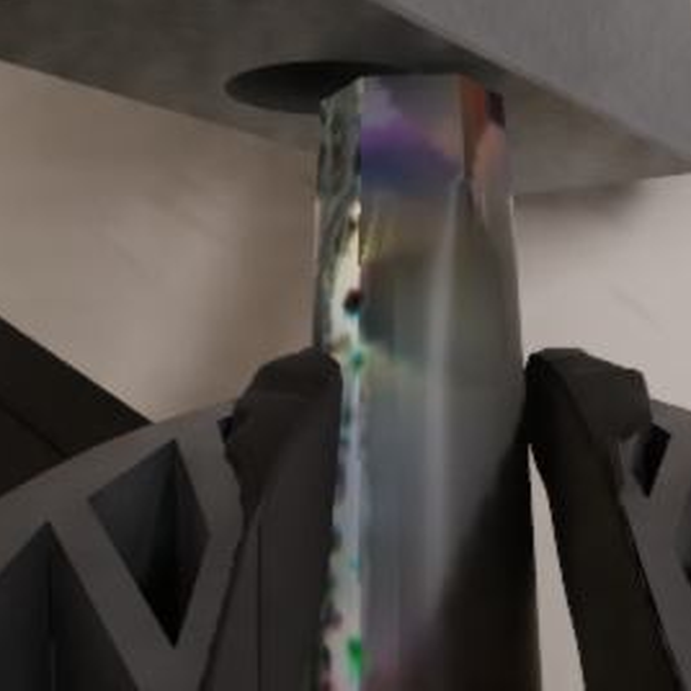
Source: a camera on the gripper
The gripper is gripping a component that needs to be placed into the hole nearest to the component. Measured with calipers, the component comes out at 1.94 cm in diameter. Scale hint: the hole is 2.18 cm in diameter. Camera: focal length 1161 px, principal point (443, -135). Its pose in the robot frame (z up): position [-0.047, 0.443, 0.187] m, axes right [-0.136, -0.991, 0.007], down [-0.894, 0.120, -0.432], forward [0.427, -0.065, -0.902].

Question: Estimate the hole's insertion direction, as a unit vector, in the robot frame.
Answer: [0.99, -0.11, 0.00]
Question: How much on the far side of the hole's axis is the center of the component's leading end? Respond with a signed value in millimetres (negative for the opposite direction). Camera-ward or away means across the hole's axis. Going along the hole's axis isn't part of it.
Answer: -3
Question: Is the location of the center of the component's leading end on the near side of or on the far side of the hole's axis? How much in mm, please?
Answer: 3 mm to the near side
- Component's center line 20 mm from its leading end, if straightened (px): (414, 310)
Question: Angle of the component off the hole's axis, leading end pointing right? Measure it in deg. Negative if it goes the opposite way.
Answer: -1
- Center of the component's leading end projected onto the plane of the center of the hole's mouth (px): (411, 81)
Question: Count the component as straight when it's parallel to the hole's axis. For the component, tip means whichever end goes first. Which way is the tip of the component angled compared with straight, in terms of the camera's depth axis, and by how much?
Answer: Away from the camera, 2°
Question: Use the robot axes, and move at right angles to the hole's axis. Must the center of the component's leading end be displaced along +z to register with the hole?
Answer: No
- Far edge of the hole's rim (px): (334, 115)
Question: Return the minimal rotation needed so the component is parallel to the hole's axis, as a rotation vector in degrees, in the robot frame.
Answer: [0, -2, -1]
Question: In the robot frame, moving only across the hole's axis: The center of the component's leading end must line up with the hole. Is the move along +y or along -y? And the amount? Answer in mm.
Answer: 8 mm +y
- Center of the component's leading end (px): (412, 98)
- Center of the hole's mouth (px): (331, 89)
